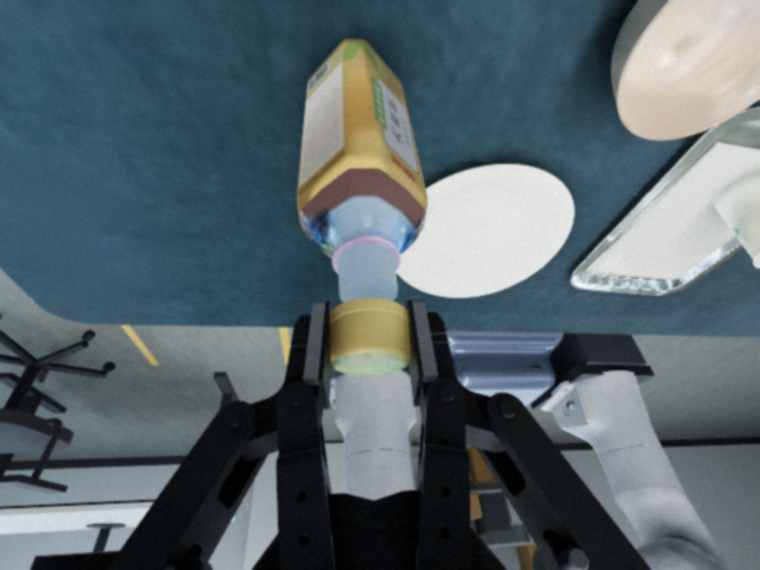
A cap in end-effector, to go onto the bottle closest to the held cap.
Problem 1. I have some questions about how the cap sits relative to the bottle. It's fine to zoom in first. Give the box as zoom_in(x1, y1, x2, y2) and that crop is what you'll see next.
zoom_in(230, 160, 450, 380)
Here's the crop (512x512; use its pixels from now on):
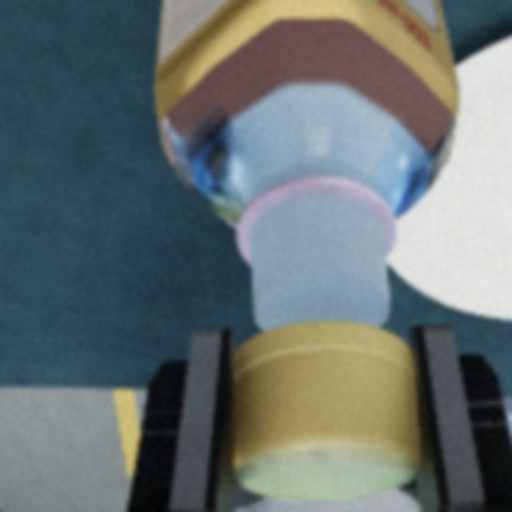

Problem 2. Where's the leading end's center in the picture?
(322, 361)

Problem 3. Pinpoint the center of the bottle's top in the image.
(322, 312)

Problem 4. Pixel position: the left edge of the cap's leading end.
(232, 365)

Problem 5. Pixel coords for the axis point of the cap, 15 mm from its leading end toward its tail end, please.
(325, 442)

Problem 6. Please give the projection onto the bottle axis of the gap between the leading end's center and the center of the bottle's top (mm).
17.7

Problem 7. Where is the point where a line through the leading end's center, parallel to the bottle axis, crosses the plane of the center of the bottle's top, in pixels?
(318, 283)

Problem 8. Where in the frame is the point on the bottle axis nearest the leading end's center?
(326, 388)

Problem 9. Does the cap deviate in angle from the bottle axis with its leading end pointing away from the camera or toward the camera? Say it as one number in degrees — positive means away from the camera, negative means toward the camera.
-8

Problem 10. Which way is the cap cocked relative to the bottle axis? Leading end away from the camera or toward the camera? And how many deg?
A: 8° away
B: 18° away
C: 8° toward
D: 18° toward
C

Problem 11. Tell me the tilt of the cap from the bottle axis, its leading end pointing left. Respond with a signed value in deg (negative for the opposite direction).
-1

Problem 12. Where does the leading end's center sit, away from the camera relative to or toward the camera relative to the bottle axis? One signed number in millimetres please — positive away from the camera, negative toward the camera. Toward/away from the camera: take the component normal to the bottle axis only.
-9.2

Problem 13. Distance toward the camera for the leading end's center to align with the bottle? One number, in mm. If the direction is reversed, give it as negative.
-9.2

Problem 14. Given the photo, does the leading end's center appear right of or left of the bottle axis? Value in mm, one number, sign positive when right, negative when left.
-0.4
